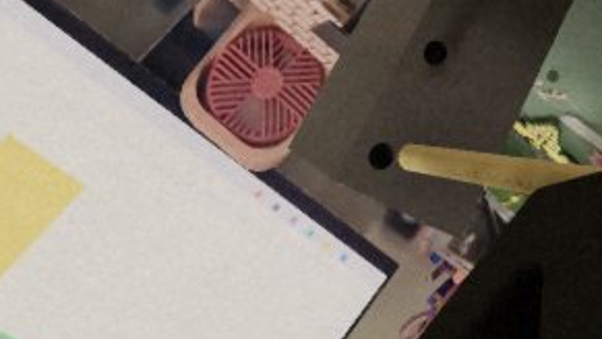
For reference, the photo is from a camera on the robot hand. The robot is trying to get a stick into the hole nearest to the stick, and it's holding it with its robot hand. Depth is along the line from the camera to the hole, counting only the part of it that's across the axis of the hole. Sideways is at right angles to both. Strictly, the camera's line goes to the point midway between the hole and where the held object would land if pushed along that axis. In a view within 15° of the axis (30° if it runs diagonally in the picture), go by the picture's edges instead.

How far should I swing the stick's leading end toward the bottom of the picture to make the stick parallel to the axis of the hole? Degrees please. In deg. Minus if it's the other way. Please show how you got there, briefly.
Leading end at (409, 156)
30 mm back along its center line: (483, 168)
If it were straight, that would be at (479, 191)
The difference has a component of 21.6 px toward the top of the picture
At about 5.92 px/mm, that's 21.6 / 5.92 = 3.6 mm
Its back end leans asin(3.6 / 30) = 7° that way, so its leading end points toward the bottom of the picture
So: -7
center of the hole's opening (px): (381, 156)
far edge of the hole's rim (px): (392, 161)
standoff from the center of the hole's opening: 13.7 mm
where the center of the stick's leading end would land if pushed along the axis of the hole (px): (384, 145)
